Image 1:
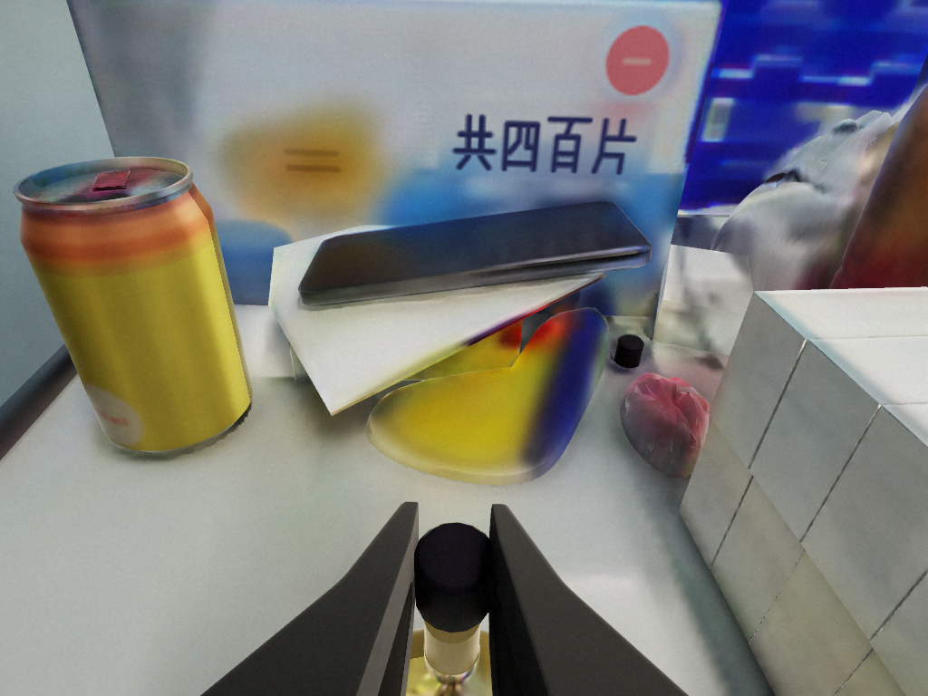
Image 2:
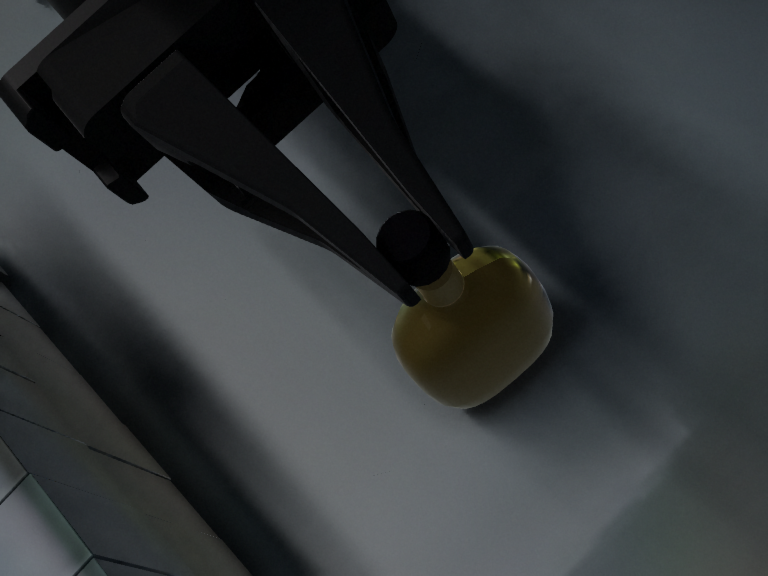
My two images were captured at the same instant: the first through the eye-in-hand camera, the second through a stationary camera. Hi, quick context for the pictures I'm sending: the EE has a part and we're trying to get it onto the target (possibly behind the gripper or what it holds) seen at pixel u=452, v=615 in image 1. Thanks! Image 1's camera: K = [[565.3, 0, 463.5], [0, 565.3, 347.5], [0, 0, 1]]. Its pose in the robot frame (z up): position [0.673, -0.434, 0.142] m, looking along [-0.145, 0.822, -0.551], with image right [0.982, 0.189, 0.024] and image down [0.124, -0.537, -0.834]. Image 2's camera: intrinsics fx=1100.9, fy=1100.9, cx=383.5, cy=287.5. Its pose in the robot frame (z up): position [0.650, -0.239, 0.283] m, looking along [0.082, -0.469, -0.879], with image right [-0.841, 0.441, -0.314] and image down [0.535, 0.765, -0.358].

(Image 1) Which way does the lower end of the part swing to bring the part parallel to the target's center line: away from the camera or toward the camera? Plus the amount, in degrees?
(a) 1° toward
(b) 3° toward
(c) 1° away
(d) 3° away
b

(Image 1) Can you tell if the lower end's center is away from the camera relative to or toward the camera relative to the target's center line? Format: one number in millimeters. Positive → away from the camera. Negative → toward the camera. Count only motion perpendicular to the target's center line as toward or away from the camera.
-0.1
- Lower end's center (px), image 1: [453, 595]
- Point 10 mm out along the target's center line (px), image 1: [453, 585]
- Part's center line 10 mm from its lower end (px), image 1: [454, 565]
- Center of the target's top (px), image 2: [430, 269]
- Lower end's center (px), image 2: [422, 259]
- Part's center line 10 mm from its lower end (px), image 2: [409, 242]
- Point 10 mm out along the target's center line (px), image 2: [419, 254]
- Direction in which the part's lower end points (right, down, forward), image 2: [0.35, 0.38, 0.86]
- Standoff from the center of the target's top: 6.9 mm
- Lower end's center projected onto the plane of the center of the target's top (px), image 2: [430, 269]
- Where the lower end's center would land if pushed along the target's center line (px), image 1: [453, 615]
